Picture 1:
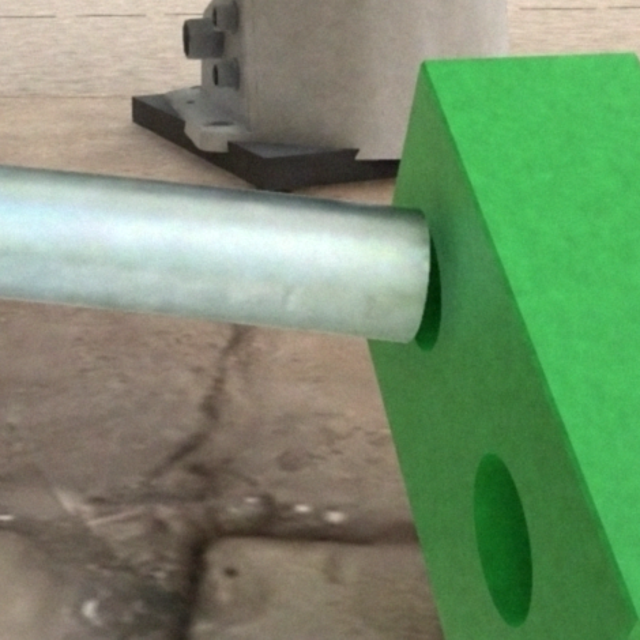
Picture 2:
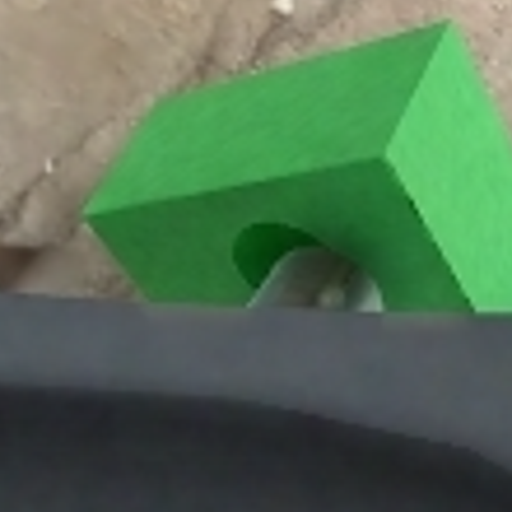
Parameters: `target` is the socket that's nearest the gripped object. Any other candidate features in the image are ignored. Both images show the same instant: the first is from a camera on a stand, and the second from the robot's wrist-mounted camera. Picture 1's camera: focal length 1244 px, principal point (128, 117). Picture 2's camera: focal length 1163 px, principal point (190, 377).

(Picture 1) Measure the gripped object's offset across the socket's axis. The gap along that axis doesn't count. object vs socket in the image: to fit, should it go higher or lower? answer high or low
low
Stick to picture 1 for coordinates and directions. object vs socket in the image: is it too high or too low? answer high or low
high
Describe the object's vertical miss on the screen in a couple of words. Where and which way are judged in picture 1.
Too far up
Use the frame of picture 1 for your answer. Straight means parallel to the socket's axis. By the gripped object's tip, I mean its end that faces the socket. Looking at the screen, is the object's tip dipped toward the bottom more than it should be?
Yes
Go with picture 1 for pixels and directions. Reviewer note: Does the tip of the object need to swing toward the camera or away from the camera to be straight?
The tip needs to swing 2.7° away from the camera.
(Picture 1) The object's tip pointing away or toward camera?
toward
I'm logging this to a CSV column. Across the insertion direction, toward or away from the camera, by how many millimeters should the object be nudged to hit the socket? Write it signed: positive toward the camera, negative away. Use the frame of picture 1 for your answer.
-8.6
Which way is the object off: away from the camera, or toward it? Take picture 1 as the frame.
toward
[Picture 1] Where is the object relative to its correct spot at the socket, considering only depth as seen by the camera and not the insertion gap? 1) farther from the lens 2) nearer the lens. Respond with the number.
2
